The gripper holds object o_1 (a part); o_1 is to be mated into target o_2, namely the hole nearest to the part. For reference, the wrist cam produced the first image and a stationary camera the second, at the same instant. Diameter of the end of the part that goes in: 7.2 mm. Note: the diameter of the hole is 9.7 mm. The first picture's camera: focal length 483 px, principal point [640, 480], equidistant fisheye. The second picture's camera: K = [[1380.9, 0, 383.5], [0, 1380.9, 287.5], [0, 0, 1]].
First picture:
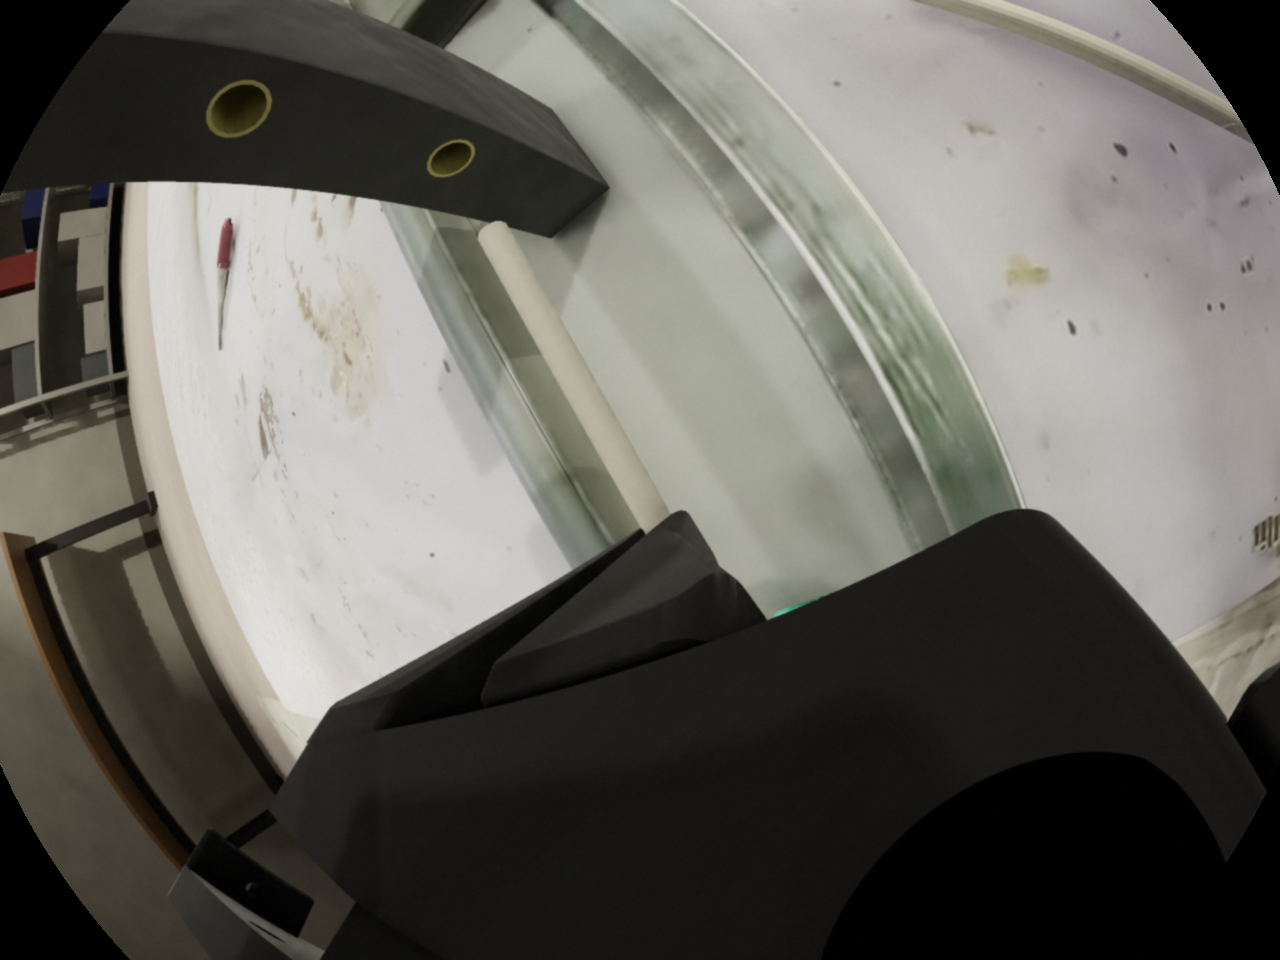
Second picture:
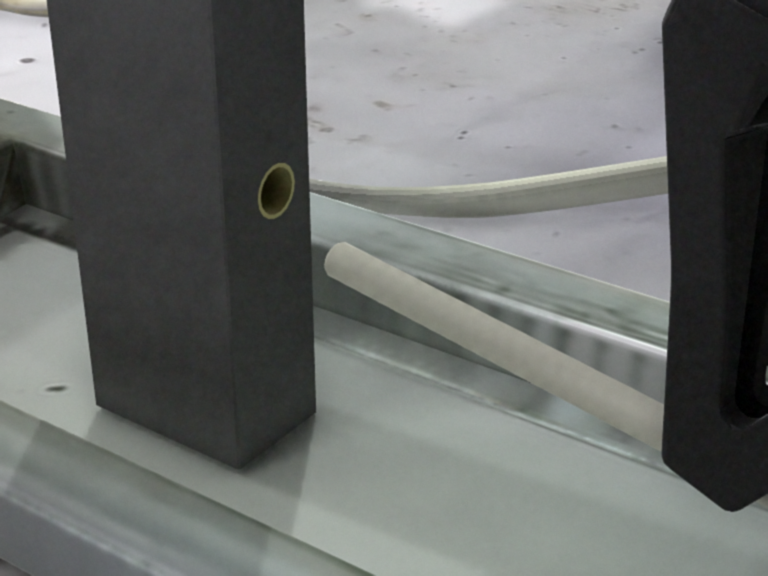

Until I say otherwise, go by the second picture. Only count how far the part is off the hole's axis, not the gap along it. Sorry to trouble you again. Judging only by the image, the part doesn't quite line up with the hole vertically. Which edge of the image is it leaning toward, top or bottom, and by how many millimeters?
Bottom, 9 mm
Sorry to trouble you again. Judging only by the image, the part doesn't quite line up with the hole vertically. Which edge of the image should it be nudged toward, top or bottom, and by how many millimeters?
Top, 9 mm
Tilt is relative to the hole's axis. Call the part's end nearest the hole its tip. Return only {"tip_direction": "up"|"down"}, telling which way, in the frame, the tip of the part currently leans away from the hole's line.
{"tip_direction": "up"}
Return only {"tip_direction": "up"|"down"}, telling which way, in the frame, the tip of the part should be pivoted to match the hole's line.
{"tip_direction": "down"}
